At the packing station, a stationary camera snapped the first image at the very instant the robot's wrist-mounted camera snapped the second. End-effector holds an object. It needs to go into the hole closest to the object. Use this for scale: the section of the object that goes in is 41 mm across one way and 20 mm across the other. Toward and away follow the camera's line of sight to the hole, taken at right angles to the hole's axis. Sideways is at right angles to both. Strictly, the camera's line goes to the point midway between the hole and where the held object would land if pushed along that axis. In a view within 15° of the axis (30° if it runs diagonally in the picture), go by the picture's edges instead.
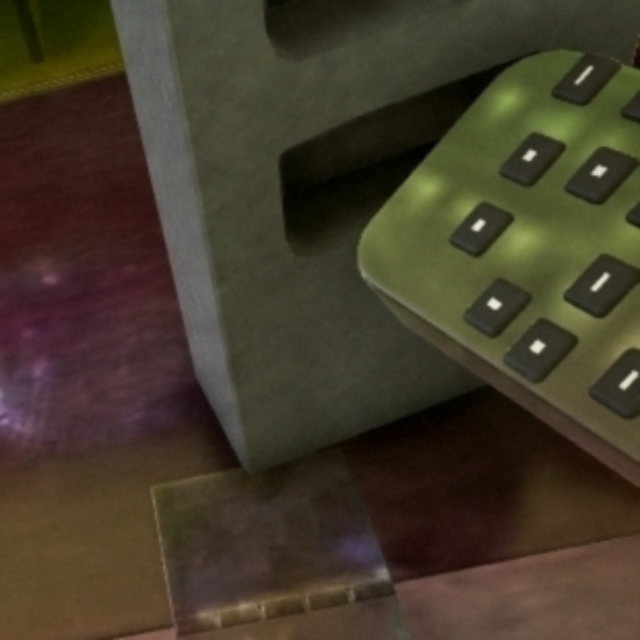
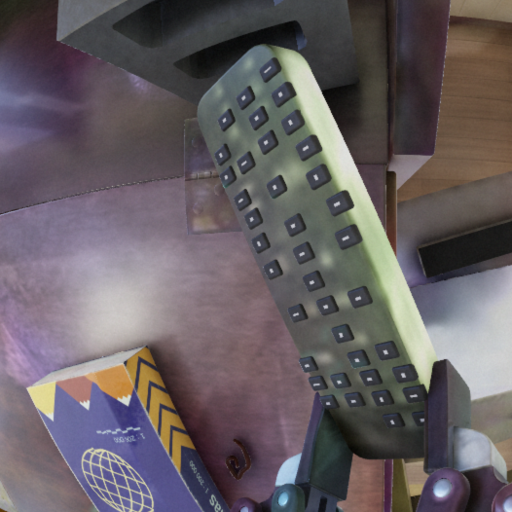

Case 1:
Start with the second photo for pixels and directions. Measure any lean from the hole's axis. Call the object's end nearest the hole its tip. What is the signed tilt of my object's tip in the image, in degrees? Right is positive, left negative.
-11.4°
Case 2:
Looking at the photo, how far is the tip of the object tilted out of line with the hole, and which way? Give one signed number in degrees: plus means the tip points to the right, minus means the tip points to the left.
-11.4°
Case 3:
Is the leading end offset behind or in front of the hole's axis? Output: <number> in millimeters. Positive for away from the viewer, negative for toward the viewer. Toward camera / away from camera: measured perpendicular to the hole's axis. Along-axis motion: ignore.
-2
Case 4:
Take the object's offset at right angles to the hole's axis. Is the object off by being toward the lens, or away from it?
Toward the lens, 2 mm.
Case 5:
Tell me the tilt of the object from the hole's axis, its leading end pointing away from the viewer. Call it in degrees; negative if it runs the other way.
6.2
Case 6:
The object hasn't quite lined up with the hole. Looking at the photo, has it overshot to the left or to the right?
It has overshot to the left.
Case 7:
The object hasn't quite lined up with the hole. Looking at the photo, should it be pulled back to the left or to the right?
It should be pulled back to the right.
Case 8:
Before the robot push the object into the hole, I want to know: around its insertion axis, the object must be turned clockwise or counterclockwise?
Clockwise
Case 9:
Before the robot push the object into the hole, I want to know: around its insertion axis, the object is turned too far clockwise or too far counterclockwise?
Too far counterclockwise
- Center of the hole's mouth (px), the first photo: [413, 161]
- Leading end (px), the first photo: [448, 181]
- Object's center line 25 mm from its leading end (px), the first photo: [598, 255]
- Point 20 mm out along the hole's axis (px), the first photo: [488, 229]
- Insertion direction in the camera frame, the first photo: [-0.27, -0.63, 0.72]
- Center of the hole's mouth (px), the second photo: [241, 52]
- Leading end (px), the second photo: [242, 74]
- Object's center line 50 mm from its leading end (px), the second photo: [298, 200]
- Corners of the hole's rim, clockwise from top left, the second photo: [169, 62], [297, 19], [310, 47], [198, 81]
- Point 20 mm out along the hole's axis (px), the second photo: [249, 101]
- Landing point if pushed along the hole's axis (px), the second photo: [239, 49]
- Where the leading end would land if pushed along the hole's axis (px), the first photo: [412, 150]
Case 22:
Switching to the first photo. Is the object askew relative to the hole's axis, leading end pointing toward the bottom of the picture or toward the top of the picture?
Down
